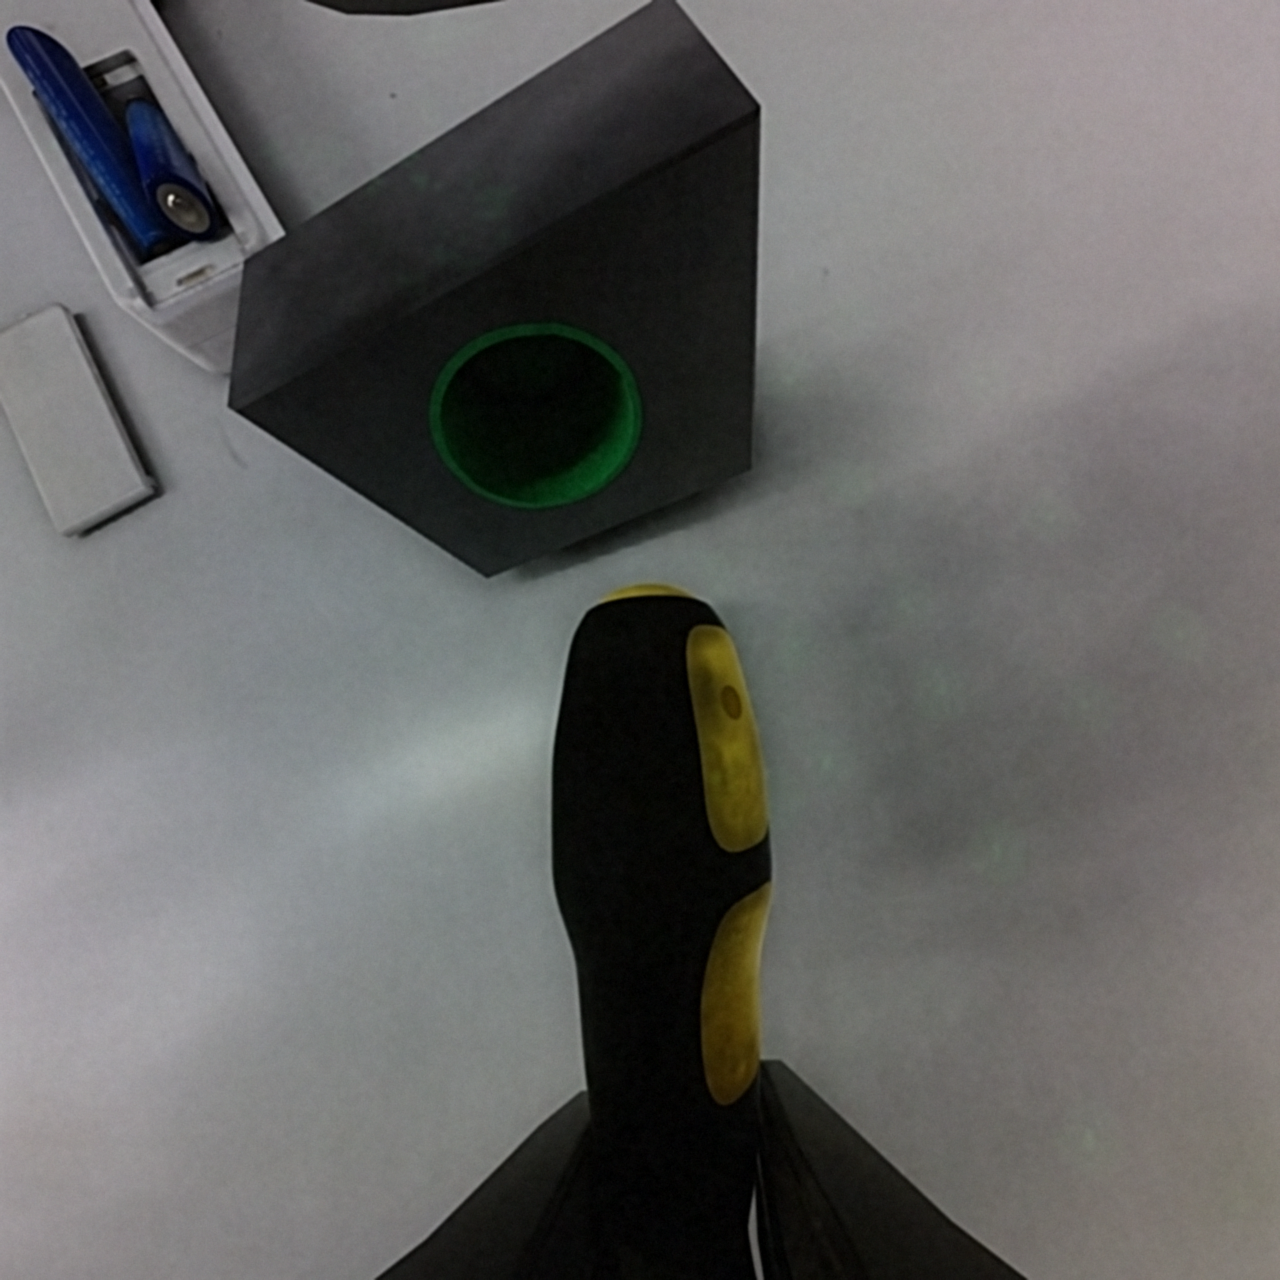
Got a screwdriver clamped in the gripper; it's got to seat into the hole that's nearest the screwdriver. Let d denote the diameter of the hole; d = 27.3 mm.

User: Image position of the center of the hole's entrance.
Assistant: [544, 436]
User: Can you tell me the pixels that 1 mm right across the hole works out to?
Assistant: 6.8
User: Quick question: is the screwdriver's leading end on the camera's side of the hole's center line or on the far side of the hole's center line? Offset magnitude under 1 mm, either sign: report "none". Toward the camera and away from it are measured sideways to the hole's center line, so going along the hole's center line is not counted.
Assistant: Far side
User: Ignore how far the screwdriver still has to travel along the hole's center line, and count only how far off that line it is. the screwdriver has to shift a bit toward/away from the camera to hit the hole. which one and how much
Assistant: toward, 3.6 mm
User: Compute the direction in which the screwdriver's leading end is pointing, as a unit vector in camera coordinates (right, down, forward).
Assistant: [-0.05, -0.99, 0.15]
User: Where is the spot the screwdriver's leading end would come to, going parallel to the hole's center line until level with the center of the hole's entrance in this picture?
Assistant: [600, 441]
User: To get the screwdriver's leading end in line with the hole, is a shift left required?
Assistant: Yes
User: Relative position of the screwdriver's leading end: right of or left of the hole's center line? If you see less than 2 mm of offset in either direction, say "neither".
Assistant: Right
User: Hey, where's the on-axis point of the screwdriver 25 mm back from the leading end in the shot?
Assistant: [657, 783]
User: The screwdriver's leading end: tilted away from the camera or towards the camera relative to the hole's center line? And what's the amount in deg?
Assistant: 11° towards
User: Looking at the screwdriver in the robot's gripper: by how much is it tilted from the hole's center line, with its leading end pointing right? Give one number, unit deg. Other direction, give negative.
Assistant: 13
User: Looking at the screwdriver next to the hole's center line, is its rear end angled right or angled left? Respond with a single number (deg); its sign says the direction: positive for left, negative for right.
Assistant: 13
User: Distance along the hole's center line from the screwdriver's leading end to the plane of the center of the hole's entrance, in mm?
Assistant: 26.4 mm
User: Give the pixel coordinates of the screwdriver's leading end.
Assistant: [646, 588]
